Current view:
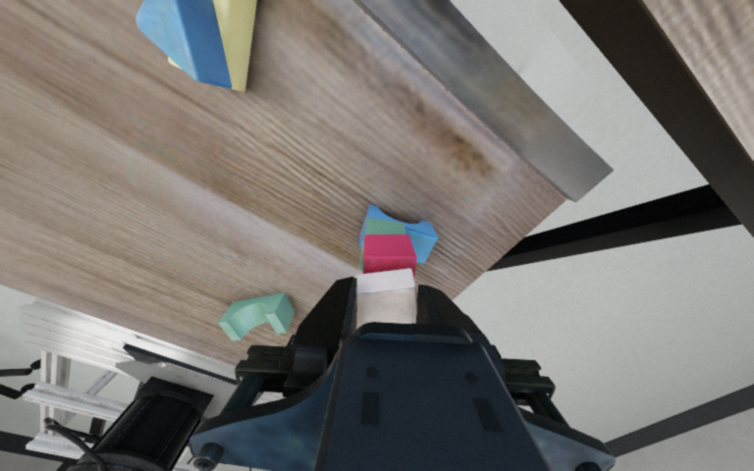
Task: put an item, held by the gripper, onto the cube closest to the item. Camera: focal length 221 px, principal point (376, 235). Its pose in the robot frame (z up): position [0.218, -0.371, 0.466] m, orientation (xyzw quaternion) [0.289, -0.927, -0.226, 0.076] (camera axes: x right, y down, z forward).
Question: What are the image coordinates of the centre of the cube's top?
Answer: (388, 280)
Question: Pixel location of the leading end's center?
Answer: (386, 290)
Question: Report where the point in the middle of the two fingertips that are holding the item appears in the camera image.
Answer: (386, 301)
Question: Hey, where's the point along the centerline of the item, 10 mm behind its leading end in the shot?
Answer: (387, 304)
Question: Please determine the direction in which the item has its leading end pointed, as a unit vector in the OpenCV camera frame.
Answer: [0.00, -0.49, 0.87]
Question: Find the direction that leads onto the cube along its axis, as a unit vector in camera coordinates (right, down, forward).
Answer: [-0.01, -0.46, 0.89]
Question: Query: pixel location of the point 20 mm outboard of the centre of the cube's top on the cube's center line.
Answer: (391, 306)
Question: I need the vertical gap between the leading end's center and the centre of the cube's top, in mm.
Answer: 3.7
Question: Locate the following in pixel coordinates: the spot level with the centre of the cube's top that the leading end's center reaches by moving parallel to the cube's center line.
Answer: (386, 286)
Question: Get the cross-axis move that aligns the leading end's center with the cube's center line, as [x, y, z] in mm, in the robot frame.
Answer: [1.6, -4.5, 0.0]
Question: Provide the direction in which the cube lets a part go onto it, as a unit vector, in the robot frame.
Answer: [0.00, 0.00, -1.00]
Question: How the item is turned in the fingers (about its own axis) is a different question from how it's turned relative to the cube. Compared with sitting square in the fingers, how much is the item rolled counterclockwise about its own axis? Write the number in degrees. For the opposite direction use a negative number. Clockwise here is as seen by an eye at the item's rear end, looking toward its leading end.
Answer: 12
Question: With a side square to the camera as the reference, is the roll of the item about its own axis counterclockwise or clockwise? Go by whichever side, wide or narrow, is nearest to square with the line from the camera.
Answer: counterclockwise
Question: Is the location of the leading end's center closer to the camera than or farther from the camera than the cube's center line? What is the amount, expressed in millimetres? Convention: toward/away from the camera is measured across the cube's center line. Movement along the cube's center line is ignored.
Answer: 4.5 mm farther
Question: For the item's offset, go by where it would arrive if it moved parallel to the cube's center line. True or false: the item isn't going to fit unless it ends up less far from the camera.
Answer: True
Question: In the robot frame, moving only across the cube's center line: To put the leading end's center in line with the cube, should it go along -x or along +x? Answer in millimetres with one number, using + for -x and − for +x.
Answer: -1.6
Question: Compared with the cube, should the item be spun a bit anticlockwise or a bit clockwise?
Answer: clockwise
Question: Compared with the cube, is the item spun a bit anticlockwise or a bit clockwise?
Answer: anticlockwise
